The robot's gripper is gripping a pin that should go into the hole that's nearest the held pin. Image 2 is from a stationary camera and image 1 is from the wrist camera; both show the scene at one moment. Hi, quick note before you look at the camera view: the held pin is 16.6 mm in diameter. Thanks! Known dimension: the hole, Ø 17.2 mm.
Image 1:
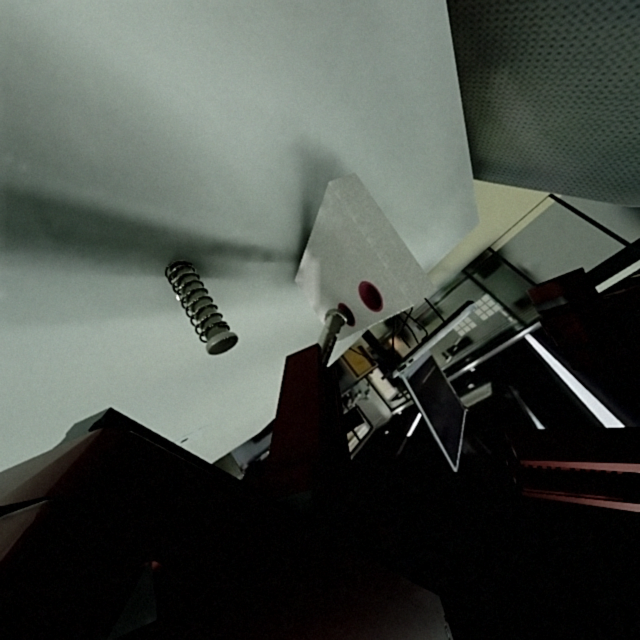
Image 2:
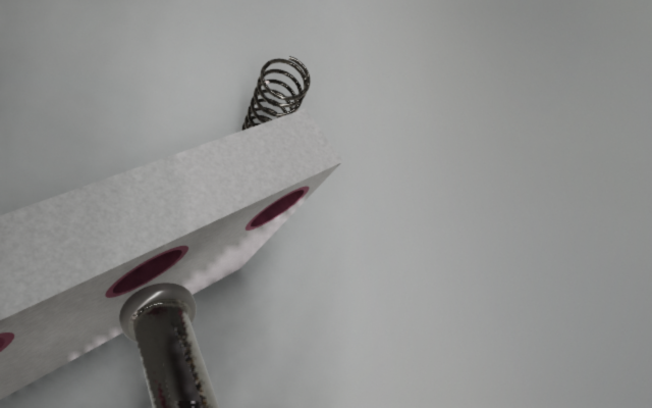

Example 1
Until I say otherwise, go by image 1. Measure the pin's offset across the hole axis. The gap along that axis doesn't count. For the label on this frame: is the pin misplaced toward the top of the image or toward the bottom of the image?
Top

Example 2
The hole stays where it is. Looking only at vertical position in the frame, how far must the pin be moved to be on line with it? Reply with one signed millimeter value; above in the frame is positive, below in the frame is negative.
-2.6 mm

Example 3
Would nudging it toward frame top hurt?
Yes

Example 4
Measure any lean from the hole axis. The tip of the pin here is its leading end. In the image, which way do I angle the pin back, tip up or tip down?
Tip down

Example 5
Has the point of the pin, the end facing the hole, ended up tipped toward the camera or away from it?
Away from it

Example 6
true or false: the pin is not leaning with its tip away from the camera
false

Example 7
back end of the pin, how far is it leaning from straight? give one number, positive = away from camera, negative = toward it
-26°

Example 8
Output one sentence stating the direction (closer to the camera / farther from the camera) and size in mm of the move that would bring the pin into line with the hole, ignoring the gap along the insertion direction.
Move it 1.6 mm farther from the camera.

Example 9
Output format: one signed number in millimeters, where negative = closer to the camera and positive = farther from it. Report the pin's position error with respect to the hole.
-1.6
